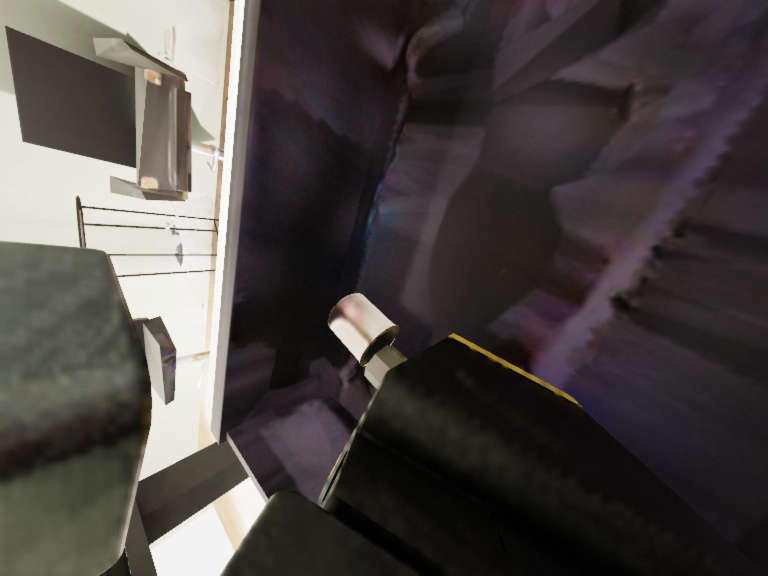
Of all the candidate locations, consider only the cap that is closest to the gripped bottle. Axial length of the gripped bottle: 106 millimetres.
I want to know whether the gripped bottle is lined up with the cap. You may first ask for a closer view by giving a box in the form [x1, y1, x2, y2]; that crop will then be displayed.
[320, 300, 420, 400]
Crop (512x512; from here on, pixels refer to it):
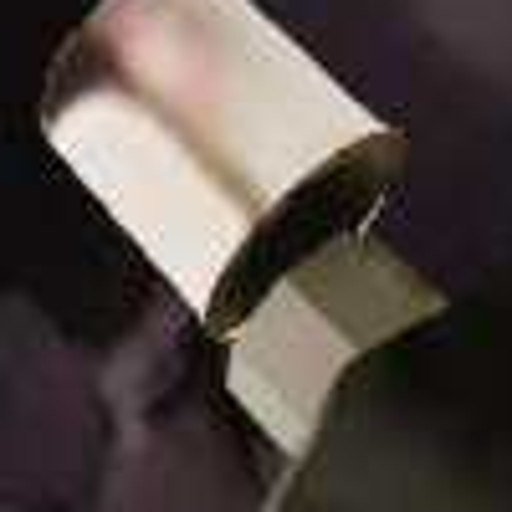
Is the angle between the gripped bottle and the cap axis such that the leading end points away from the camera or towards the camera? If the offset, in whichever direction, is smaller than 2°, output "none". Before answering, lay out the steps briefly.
If it were straight, the gripped bottle would be seen about 74° from end-on
It's seen about 69° from end-on
Its back end leans 74 - 69 = 5° towards the camera, so its leading end points away from the camera
=> Away
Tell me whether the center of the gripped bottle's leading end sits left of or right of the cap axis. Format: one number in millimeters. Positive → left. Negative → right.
4.7
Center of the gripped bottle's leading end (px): (301, 308)
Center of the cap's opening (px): (309, 234)
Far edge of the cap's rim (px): (330, 259)
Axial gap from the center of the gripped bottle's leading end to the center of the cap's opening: 3.5 mm
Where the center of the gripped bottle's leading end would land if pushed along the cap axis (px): (274, 279)
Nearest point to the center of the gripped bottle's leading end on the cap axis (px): (338, 264)
